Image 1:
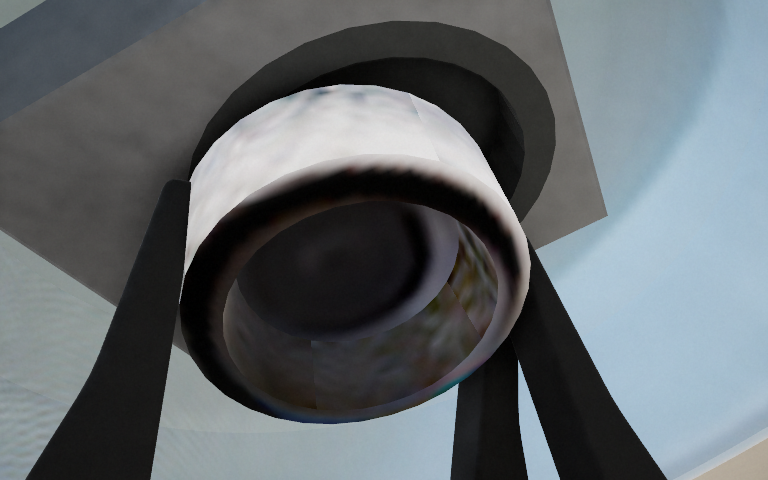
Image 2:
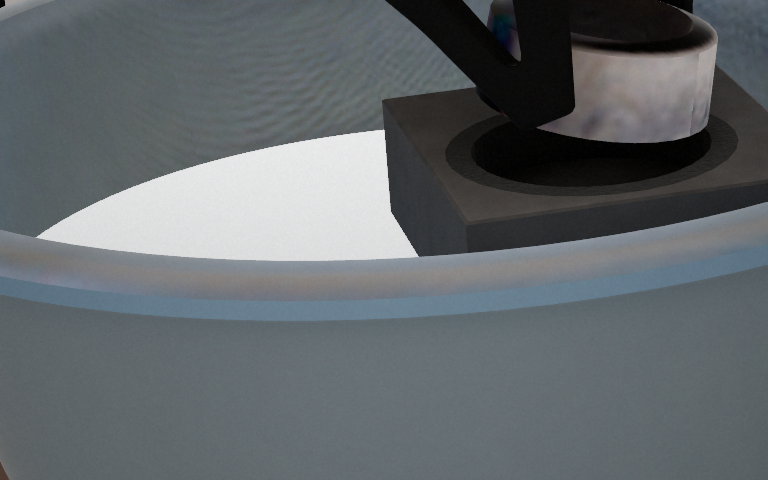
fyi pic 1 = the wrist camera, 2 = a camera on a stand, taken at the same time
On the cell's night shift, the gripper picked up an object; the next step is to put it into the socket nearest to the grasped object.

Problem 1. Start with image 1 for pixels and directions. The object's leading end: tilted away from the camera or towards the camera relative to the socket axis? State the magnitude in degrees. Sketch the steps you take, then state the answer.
If it were straight, the object would be seen about 48° from end-on
It's seen about 37° from end-on
Its tail end leans 48 - 37 = 11° towards the camera, so its leading end points away from the camera
So: Away, 11 degrees
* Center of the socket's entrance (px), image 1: (379, 192)
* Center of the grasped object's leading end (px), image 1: (343, 233)
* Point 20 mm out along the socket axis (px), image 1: (407, 273)
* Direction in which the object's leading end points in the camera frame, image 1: [-0.20, -0.59, 0.79]
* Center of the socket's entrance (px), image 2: (590, 145)
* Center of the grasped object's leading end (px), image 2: (591, 101)
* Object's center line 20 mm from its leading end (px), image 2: (603, 20)
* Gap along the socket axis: 8.0 mm
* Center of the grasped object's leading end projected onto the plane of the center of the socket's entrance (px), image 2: (593, 133)
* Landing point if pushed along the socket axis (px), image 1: (334, 202)
